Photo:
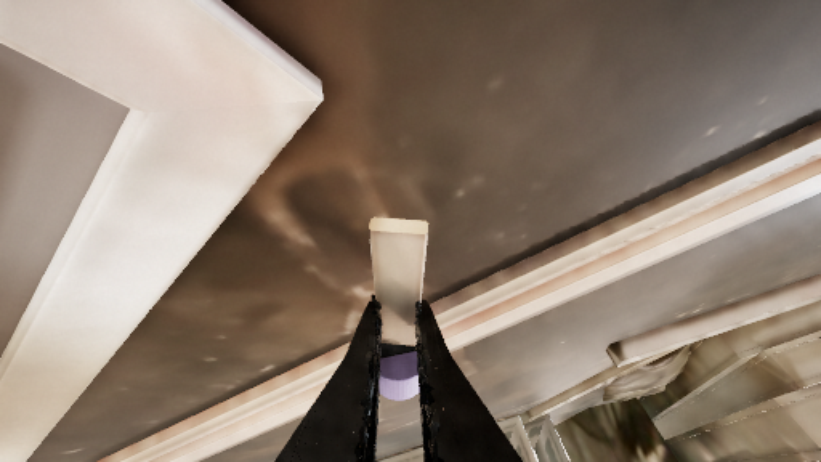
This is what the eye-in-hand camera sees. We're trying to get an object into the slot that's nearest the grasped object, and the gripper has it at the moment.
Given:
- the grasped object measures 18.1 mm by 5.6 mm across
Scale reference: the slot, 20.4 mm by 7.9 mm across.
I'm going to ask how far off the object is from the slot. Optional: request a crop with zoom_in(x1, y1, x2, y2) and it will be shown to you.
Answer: zoom_in(300, 250, 470, 420)
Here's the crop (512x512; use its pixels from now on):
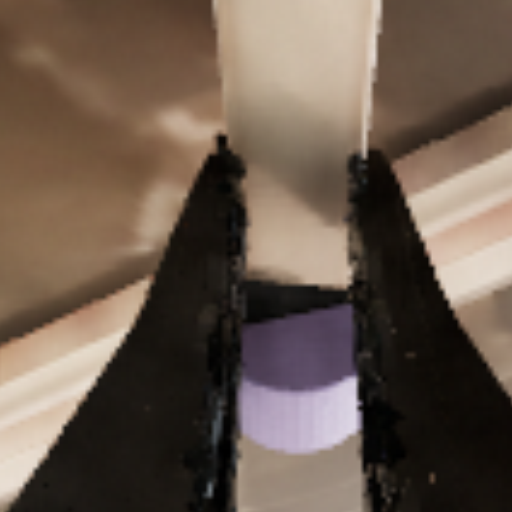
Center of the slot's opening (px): (299, 288)
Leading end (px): (297, 266)
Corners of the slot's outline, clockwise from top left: (235, 278), (352, 255), (363, 299), (242, 324)
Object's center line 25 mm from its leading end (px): (297, 191)
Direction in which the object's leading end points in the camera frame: [-0.03, 0.67, 0.74]
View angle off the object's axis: 24 deg
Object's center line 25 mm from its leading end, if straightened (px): (297, 191)
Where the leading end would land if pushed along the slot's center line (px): (297, 287)

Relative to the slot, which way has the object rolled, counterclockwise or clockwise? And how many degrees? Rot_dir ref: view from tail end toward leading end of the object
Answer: 17 deg clockwise

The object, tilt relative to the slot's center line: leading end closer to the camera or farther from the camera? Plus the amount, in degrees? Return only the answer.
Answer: 0 deg

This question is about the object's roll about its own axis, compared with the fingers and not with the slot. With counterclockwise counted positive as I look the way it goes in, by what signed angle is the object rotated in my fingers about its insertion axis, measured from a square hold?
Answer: -6°

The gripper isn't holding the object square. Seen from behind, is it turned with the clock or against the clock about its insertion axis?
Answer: It's turned with the clock.
